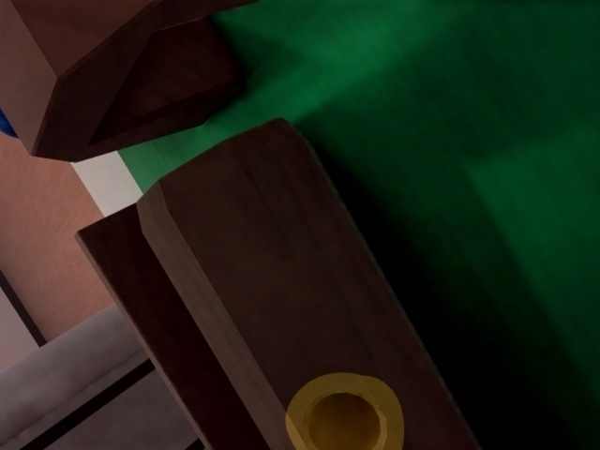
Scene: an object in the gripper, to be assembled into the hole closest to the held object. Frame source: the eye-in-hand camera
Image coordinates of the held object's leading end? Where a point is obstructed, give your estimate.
[214, 158]
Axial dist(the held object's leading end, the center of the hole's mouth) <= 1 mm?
no
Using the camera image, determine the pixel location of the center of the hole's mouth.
[211, 62]
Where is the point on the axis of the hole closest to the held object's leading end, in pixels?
[250, 128]
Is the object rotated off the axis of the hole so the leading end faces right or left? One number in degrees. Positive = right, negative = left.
1
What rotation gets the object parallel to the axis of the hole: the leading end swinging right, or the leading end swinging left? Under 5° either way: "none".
none
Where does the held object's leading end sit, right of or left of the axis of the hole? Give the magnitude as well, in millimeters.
left, 5.8 mm
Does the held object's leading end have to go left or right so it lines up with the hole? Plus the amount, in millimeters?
right, 5.8 mm
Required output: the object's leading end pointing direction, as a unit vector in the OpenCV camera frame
[-0.49, -0.87, -0.06]
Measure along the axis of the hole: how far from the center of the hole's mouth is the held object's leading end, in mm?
8.9 mm
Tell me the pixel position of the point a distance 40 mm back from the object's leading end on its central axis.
[359, 409]
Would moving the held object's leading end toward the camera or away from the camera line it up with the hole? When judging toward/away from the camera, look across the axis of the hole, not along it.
toward
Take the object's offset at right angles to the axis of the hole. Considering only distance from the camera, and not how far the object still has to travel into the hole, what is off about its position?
It is too far from the camera
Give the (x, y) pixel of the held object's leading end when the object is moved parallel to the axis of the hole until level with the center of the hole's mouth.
[180, 101]
